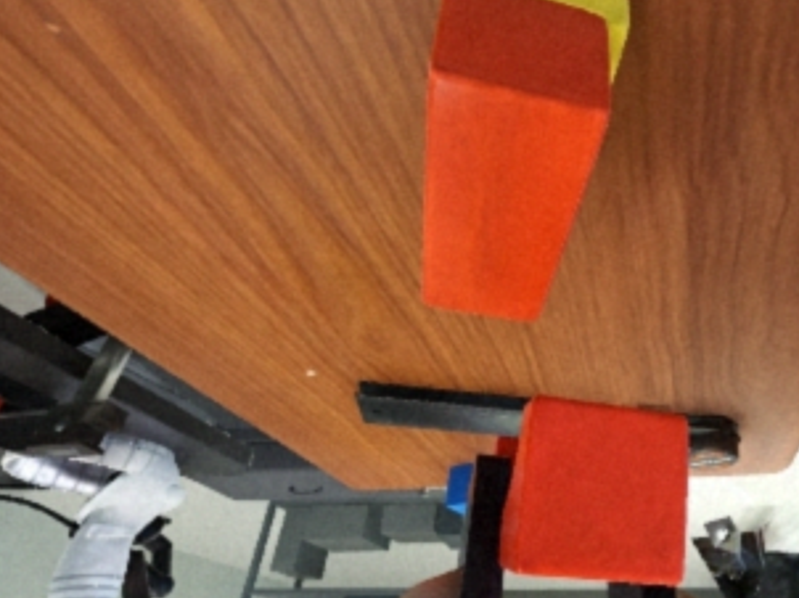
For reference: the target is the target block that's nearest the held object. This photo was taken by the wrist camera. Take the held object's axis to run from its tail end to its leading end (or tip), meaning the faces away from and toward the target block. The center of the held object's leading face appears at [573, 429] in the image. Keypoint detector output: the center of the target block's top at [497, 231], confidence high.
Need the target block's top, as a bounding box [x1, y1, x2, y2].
[420, 69, 615, 326]
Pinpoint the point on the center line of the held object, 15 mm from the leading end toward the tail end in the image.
[567, 497]
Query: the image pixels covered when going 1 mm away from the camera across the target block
3.6
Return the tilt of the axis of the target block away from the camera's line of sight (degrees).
46.0
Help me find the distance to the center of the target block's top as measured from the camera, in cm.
11.2 cm
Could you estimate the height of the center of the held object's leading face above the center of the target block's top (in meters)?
0.0277
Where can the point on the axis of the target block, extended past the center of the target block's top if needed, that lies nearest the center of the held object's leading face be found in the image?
[485, 349]
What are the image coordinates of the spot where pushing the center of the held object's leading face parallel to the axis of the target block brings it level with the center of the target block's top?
[574, 328]
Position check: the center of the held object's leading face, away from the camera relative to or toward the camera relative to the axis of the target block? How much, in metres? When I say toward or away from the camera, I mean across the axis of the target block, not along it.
0.0321 m away
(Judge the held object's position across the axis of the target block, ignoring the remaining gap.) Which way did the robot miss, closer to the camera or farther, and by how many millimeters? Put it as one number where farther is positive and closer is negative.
+32.1 mm
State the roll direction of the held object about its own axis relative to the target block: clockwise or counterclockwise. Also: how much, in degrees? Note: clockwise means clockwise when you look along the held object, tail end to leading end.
0.3 degrees clockwise
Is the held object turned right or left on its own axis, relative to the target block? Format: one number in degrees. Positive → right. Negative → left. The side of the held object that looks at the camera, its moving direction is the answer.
0.3
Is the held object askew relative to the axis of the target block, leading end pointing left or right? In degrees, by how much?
3.2 degrees right
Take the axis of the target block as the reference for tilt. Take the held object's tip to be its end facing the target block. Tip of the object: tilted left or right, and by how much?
Right by 3.2°
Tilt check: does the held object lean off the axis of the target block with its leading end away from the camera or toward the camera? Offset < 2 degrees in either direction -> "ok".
Toward
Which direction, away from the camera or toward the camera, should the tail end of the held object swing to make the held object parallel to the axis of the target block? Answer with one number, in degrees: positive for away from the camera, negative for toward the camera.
-14.0
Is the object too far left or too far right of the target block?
right
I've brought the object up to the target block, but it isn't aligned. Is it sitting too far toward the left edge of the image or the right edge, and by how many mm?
The right edge, 18.0 mm
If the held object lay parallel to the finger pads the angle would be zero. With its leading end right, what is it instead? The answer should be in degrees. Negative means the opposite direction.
-0.3
